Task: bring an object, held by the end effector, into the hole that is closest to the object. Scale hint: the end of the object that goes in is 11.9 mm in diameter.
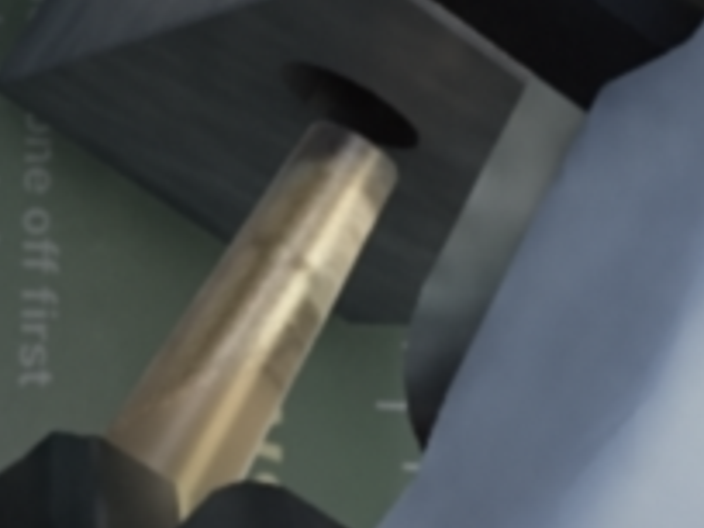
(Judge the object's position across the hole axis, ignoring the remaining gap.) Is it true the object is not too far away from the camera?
No
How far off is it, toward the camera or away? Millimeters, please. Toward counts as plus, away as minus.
-2 mm
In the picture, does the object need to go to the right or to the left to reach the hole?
It needs to go to the left.
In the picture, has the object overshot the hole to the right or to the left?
It has overshot to the right.
